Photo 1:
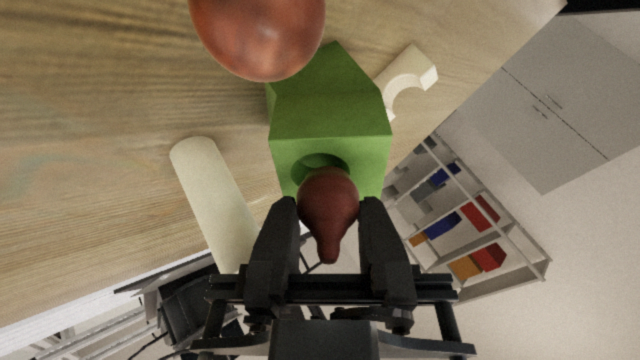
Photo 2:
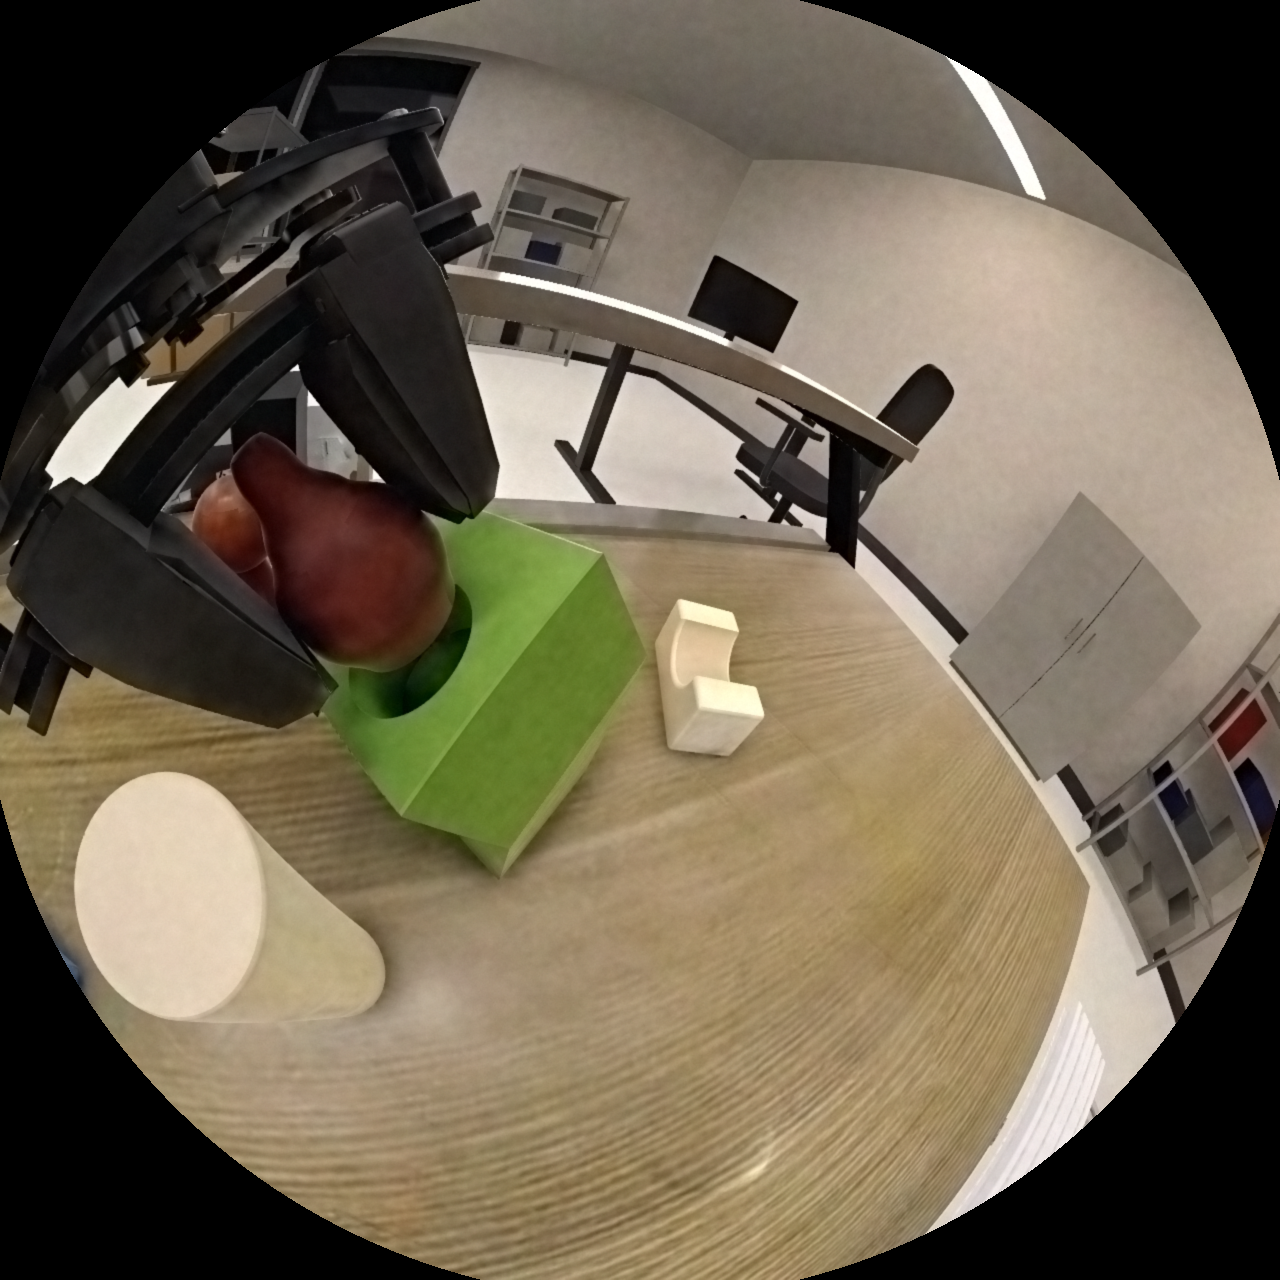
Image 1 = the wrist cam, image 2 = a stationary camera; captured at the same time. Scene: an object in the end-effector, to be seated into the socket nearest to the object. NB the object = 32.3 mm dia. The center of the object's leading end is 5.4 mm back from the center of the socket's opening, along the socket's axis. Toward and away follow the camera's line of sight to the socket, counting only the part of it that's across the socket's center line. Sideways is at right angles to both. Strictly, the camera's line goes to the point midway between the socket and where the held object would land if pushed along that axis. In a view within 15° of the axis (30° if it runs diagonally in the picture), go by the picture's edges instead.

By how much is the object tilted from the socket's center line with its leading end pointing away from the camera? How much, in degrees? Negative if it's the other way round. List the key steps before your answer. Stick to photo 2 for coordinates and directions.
Leading end at (403, 615)
30 mm back along its center line: (301, 512)
If it were straight, that would be at (303, 511)
The difference has a component of 0.8 px away from the camera
At about 1.77 px/mm, that's 0.8 / 1.77 = 0.5 mm
Its back end leans asin(0.5 / 30) = 1° that way, so its leading end points towards the camera
Final answer: -1

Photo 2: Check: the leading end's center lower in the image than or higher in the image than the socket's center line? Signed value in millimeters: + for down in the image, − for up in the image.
-4.0

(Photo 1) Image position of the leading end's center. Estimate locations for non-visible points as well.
(327, 182)

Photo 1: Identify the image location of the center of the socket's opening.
(320, 174)

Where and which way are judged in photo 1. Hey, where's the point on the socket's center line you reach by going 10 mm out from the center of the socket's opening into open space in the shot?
(320, 188)

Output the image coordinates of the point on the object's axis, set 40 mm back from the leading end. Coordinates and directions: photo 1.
(328, 251)

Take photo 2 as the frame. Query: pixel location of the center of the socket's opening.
(405, 643)

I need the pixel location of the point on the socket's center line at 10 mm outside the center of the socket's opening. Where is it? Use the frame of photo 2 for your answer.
(375, 617)

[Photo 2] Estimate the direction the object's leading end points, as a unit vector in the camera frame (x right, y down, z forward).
[0.24, 0.51, 0.83]

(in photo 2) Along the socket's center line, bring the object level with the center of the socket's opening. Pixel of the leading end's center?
(418, 629)

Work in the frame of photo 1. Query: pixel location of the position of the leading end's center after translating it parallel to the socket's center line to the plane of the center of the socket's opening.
(327, 174)

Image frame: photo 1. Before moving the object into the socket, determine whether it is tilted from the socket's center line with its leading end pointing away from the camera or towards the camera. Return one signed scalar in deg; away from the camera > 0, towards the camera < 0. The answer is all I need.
1

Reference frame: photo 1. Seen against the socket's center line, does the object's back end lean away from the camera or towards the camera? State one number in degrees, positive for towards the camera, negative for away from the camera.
1
